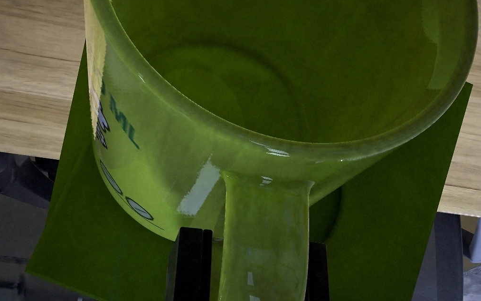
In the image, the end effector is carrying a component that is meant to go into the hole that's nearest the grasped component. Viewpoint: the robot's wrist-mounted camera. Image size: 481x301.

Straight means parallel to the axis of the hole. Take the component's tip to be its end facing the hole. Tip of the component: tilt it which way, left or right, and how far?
6° to the right
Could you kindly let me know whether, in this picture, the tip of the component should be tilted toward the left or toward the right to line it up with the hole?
The tip should be tilted toward the right.
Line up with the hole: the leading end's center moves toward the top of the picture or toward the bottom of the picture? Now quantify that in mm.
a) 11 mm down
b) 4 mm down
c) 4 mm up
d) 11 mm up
a
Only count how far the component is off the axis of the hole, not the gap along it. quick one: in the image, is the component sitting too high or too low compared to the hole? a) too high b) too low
a
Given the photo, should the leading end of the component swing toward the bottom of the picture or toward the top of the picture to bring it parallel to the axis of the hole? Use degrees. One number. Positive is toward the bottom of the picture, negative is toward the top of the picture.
-9
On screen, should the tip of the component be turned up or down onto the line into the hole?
up
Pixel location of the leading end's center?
(210, 133)
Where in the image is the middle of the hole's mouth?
(253, 177)
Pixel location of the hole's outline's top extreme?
(252, 81)
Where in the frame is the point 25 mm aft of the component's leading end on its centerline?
(224, 105)
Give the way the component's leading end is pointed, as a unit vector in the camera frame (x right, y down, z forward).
[-0.25, 0.35, 0.91]
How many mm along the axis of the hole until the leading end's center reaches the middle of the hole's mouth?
Can't tell exactly from nearly end-on: roughly 24 to 48 mm. A look from the side would help.
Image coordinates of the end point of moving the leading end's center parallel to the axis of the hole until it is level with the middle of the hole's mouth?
(203, 151)
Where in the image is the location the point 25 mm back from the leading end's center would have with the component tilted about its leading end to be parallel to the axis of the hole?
(216, 116)
